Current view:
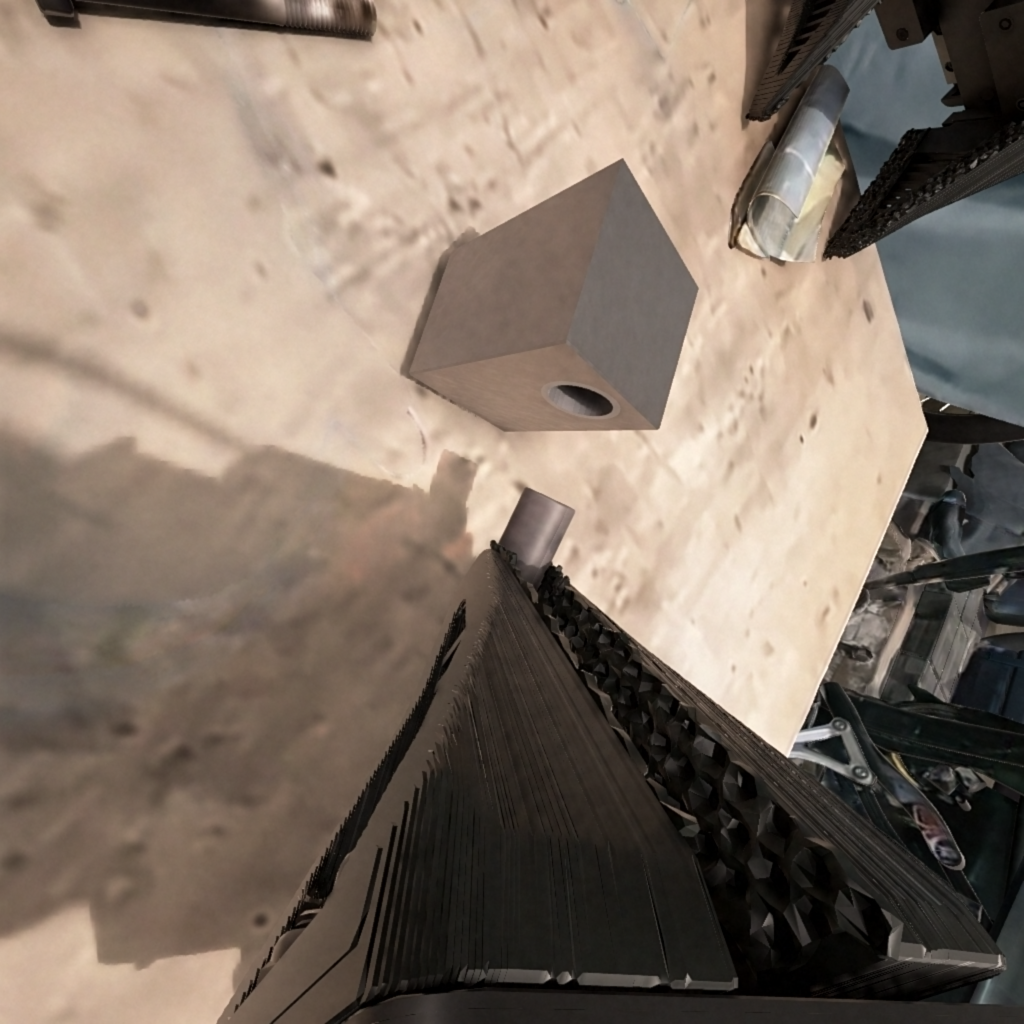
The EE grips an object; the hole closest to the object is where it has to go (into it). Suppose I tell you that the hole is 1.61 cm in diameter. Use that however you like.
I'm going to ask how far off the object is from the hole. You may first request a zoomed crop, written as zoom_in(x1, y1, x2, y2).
zoom_in(380, 310, 690, 620)
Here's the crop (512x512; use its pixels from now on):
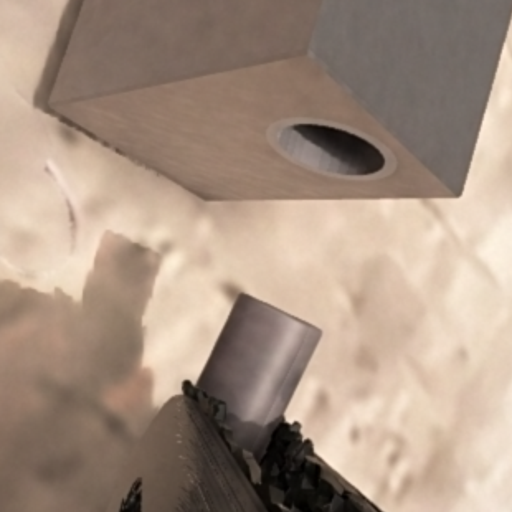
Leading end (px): (282,310)
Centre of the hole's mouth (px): (330,151)
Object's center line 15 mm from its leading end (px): (237,404)
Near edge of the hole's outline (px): (337,128)
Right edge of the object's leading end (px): (324,331)
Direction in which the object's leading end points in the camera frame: [0.43, -0.90, -0.05]
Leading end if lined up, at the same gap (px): (282,310)
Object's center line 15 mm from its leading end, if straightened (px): (251,411)
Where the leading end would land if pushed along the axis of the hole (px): (330,152)
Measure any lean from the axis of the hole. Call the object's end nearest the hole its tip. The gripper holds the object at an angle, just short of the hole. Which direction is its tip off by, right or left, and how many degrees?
Right, 9 degrees
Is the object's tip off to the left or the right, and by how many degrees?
The right, 9°
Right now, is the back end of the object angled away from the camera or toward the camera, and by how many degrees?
Away from the camera, 9 degrees
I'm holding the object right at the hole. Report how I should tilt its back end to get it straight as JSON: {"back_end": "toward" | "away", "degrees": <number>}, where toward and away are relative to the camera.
{"back_end": "toward", "degrees": 9}
